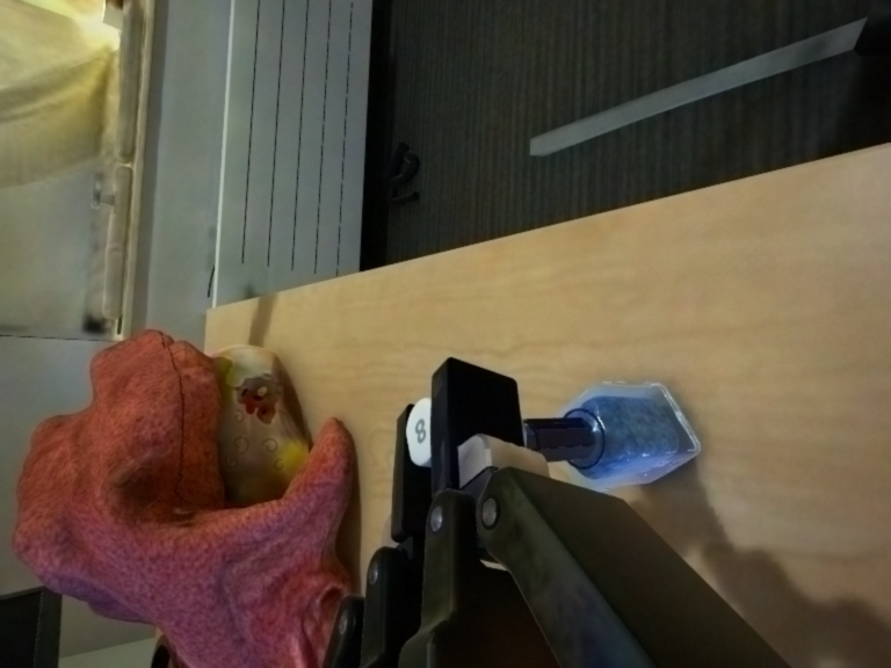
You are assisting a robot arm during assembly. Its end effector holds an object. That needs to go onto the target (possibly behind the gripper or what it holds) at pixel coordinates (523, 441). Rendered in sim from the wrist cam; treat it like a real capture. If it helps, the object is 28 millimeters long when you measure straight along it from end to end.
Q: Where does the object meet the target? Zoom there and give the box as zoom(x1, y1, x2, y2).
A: zoom(380, 350, 560, 530)
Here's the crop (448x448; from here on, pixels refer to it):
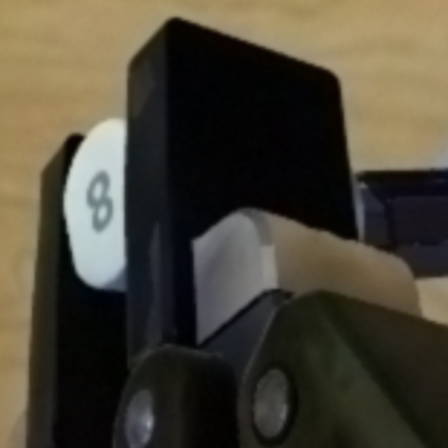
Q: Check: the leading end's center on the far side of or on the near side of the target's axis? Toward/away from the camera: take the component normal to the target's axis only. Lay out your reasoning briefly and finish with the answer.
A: Leading end at (313, 224), target at (356, 228)
Gap along the axis ≈ 7.9 mm
Pushed straight on, it lands at (364, 221)
Its miss has a component of 9.5 px to the near side
Scale that way ≈ 5.99 px/mm
Offset = 9.5 / 5.99 = 1.6 mm
Final answer: near side
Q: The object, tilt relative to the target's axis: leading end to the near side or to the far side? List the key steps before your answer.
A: Leading end at (313, 224)
20 mm back along its center line: (163, 207)
If it were straight, that would be at (168, 232)
The difference has a component of 6.1 px to the far side
At about 5.57 px/mm, that's 6.1 / 5.57 = 1.1 mm
Its back end leans asin(1.1 / 20) = 3° that way, so its leading end points to the near side
Final answer: near side
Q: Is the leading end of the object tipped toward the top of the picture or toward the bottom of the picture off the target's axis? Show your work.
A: Leading end at (313, 224)
20 mm back along its center line: (163, 207)
If it were straight, that would be at (168, 232)
The difference has a component of 25.3 px toward the top of the picture
At about 9.77 px/mm, that's 25.3 / 9.77 = 2.6 mm
Its back end leans asin(2.6 / 20) = 7° that way, so its leading end points toward the bottom of the picture
Final answer: down
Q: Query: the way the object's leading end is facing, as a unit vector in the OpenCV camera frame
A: [0.85, 0.18, 0.50]
